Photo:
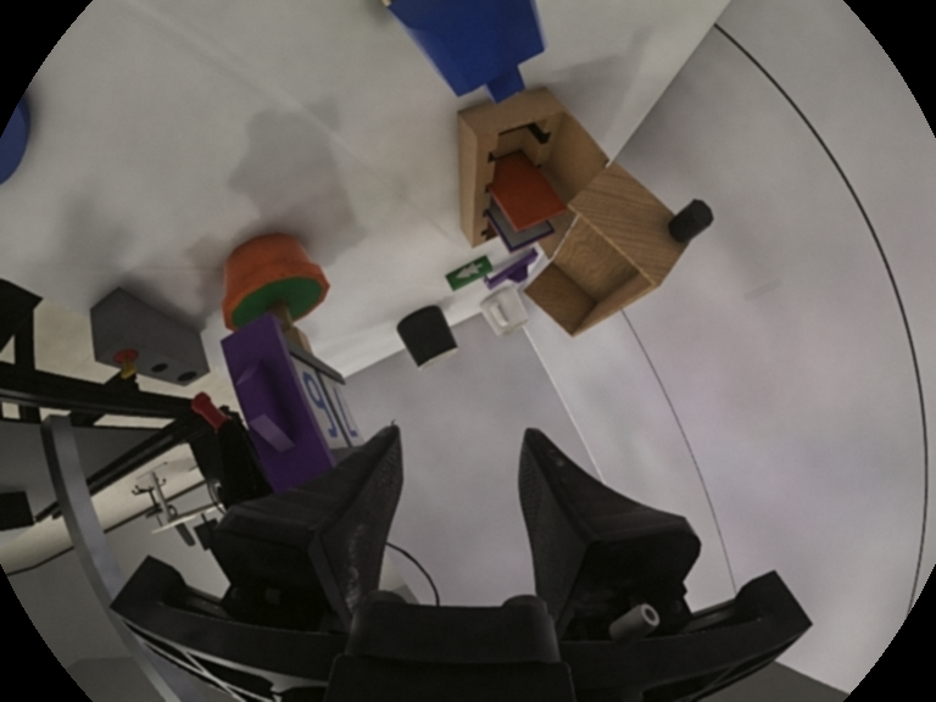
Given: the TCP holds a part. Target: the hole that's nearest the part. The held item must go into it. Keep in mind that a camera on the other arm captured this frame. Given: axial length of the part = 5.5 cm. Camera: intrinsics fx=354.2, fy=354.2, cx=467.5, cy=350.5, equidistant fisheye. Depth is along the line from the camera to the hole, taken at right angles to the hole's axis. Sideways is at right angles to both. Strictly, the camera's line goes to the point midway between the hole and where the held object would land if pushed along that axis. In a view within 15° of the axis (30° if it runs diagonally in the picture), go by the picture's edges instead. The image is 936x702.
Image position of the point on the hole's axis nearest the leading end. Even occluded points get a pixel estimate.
(194, 399)
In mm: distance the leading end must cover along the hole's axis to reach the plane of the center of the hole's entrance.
24.1 mm
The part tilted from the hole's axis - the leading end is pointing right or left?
left
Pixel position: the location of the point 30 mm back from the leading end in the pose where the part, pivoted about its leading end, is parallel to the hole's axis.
(208, 428)
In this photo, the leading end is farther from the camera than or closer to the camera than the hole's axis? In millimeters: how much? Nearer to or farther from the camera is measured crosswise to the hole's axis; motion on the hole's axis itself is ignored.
Can't tell exactly from this view: probably between 6.0 mm closer and 8.0 mm farther. A closer look or another angle would help.
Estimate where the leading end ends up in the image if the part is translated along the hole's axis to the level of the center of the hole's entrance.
(191, 376)
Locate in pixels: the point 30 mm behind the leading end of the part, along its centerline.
(218, 419)
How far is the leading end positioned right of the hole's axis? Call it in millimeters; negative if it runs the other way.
4.3
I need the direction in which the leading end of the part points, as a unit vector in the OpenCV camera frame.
[-0.81, -0.58, -0.01]
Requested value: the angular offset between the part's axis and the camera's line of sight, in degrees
61 degrees
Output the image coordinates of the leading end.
(198, 399)
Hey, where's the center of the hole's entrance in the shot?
(187, 376)
